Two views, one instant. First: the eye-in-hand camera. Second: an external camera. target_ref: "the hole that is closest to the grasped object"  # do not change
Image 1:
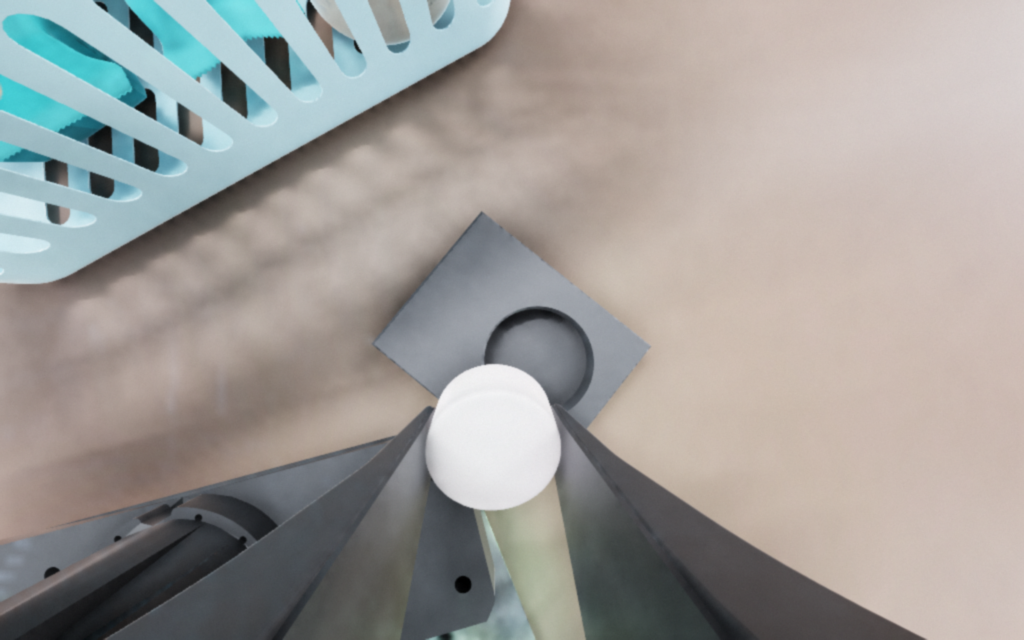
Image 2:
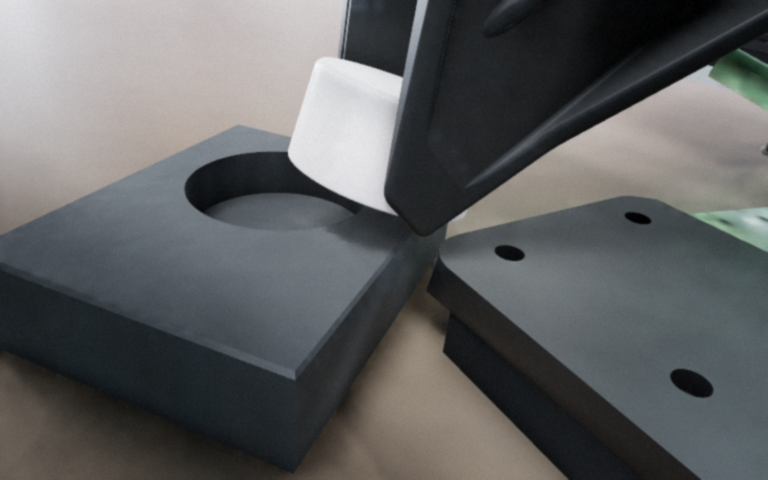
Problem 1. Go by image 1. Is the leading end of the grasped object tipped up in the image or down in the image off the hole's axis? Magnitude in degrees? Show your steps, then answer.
Leading end at (493, 417)
10 mm back along its center line: (493, 434)
If it were straight, that would be at (491, 426)
The difference has a component of 8.9 px down in the image
At about 3.27 px/mm, that's 8.9 / 3.27 = 2.7 mm
Its back end leans asin(2.7 / 10) = 16° that way, so its leading end points up in the image
Answer: 16° up
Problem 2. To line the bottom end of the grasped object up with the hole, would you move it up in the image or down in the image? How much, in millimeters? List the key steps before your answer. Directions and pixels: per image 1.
Leading end at (493, 417), hole at (537, 362)
Gap along the axis ≈ 7.8 mm
Pushed straight in, it lands at (495, 412)
Its miss has a component of 49.7 px down in the image
Scale that way ≈ 2.73 px/mm
Offset = 49.7 / 2.73 = 18.2 mm
Answer: 18.2 mm up
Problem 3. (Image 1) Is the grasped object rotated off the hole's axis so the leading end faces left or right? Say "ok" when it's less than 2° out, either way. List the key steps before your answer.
Leading end at (493, 417)
10 mm back along its center line: (493, 434)
If it were straight, that would be at (491, 426)
The difference has a component of 1.9 px right
At about 3.22 px/mm, that's 1.9 / 3.22 = 0.6 mm
Its back end leans asin(0.6 / 10) = 3° that way, so its leading end points left
Answer: Left
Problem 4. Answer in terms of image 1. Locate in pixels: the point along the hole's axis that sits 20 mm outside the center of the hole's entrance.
(543, 368)
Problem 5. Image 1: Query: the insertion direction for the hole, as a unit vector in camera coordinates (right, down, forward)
[0.00, 0.05, 1.00]
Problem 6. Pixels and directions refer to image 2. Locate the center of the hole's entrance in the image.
(280, 185)
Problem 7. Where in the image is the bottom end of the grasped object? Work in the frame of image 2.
(378, 180)
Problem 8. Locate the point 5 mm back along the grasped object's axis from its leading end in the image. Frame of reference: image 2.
(386, 158)
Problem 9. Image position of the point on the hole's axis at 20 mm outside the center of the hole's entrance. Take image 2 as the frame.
(280, 100)
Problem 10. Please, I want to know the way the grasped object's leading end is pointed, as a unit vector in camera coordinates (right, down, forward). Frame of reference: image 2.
[-0.33, 0.88, 0.35]
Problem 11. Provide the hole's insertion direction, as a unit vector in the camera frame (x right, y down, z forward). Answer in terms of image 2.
[-0.09, 0.86, 0.50]
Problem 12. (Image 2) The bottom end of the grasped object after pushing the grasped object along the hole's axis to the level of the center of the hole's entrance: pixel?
(375, 213)
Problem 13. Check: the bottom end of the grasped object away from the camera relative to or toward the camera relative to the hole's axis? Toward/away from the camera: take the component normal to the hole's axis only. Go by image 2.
Toward
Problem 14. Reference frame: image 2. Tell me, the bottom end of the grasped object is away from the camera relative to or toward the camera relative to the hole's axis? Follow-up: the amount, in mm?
11.2 mm toward
